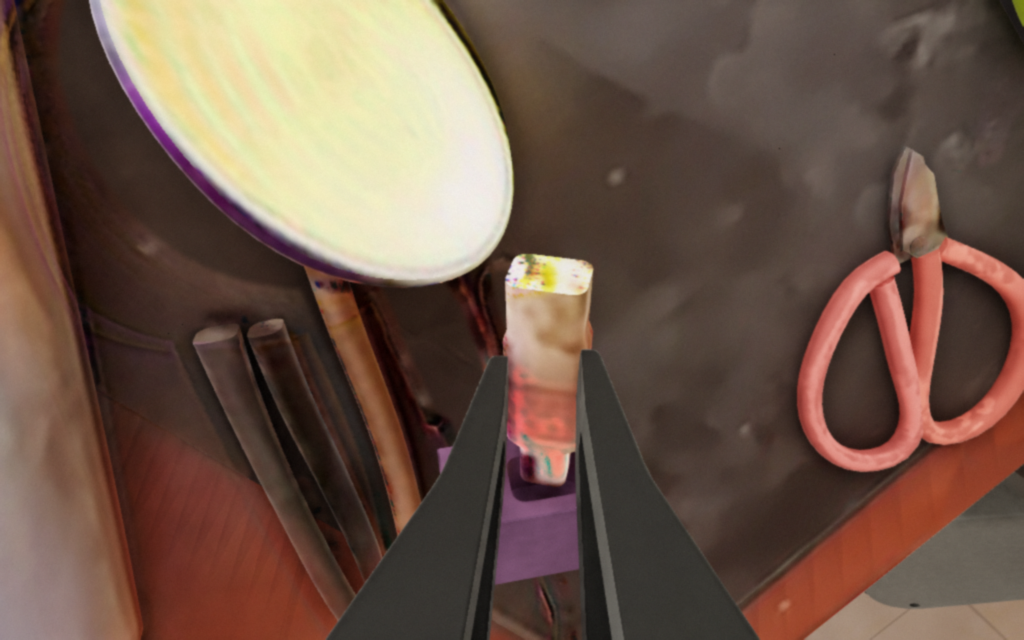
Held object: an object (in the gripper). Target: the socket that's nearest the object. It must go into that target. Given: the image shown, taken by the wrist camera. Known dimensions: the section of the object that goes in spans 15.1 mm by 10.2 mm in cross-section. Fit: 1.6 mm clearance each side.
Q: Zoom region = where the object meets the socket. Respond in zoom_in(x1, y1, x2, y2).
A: zoom_in(380, 310, 650, 580)
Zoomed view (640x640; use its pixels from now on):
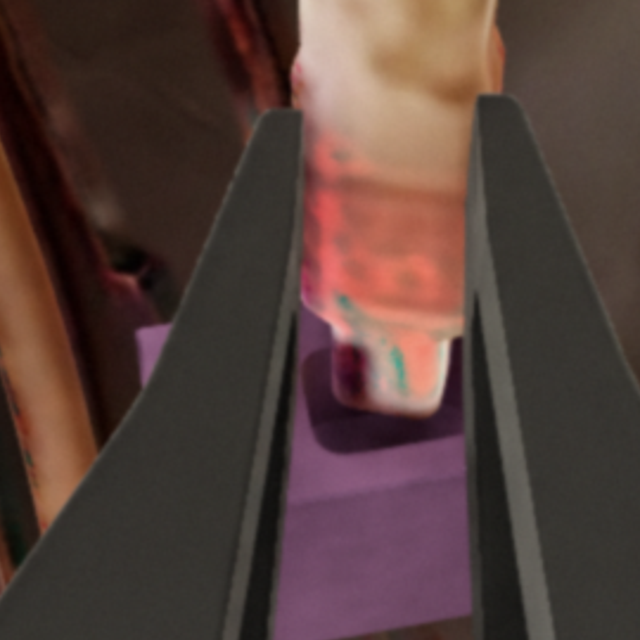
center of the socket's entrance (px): (393, 390)
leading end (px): (392, 372)
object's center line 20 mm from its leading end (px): (393, 241)
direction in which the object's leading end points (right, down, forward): [0.03, 0.75, 0.66]
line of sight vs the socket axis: 36°
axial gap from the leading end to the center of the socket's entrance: 3 mm
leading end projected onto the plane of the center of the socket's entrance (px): (392, 390)

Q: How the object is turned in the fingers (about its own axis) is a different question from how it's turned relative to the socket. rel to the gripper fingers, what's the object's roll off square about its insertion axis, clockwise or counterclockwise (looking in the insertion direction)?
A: clockwise

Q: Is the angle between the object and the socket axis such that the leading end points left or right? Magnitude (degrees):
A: 0°

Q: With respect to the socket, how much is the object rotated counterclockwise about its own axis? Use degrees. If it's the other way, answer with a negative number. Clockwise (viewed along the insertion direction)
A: -24

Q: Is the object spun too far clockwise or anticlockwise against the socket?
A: clockwise

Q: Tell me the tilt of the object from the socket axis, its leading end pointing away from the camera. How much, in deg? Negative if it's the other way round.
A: 0

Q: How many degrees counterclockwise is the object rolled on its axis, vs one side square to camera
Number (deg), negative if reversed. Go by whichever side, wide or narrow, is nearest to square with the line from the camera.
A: -11
